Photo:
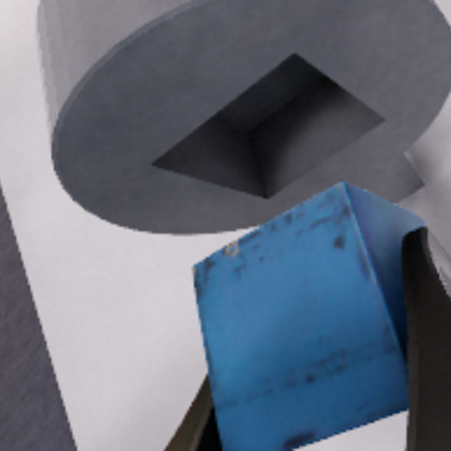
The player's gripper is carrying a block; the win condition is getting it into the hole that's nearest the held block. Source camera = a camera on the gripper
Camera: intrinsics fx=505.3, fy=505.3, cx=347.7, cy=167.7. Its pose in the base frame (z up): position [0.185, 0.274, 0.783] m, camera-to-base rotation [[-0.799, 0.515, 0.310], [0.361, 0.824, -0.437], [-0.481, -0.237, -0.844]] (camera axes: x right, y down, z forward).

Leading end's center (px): (315, 238)
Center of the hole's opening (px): (278, 140)
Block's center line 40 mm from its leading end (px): (358, 382)
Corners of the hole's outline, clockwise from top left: (149, 165), (294, 52), (386, 120), (267, 199)
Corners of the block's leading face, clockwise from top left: (188, 264), (342, 177), (423, 216), (297, 278)
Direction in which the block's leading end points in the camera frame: [-0.30, -0.85, 0.44]
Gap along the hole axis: 30 mm
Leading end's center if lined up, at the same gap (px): (311, 229)
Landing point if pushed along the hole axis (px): (283, 153)
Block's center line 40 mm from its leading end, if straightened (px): (368, 378)
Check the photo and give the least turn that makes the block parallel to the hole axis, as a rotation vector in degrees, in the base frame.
[-1, 0, 4]
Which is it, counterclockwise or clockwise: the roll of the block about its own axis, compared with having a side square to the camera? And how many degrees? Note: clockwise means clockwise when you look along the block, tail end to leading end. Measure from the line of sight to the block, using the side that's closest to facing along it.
Counterclockwise, 29°
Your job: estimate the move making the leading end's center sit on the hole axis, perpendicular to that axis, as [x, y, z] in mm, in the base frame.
[-3.7, 0.0, 7.3]
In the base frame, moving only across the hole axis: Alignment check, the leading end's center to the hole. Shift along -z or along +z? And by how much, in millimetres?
+z, 7 mm
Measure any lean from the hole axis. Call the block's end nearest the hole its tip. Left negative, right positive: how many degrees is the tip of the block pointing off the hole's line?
4°
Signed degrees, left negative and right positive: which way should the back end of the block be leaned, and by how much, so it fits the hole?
+4°
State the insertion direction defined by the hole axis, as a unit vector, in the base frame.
[0.00, -1.00, 0.00]
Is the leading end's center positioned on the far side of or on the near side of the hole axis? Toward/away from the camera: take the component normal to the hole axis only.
Far side
